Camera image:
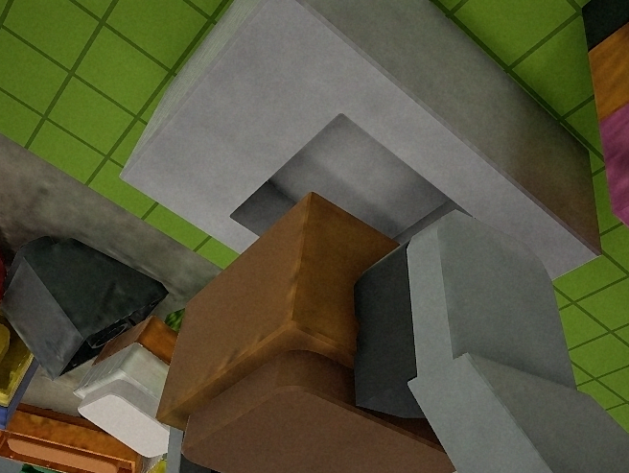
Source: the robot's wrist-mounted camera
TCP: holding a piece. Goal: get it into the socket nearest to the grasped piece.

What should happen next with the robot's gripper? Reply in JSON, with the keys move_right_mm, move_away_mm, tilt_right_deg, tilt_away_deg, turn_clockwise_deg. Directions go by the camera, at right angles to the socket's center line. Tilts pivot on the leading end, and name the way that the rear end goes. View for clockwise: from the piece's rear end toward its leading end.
{"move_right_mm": 0.1, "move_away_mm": 12.3, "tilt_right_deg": -4, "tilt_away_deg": -2, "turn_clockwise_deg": 1}

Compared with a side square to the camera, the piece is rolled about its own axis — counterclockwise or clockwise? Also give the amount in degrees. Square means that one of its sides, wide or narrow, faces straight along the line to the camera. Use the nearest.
clockwise, 34°

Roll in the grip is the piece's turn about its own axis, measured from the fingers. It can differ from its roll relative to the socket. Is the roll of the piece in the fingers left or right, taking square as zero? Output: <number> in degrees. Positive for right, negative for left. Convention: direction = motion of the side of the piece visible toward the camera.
0

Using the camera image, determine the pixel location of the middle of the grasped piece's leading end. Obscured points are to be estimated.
(336, 302)

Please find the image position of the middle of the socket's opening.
(352, 221)

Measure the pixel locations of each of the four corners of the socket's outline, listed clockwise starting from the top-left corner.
(228, 216), (340, 111), (485, 226), (361, 303)

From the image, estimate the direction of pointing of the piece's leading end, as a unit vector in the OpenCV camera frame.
[0.09, -0.78, 0.62]

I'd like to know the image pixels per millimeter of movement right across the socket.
5.5

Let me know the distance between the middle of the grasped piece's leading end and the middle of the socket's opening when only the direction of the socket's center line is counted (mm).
29 mm

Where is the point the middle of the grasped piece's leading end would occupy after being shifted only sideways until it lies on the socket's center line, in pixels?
(326, 350)

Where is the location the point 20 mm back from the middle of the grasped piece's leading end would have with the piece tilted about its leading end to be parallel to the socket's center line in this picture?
(311, 427)

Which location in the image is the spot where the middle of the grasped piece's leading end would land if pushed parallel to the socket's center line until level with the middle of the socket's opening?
(362, 170)
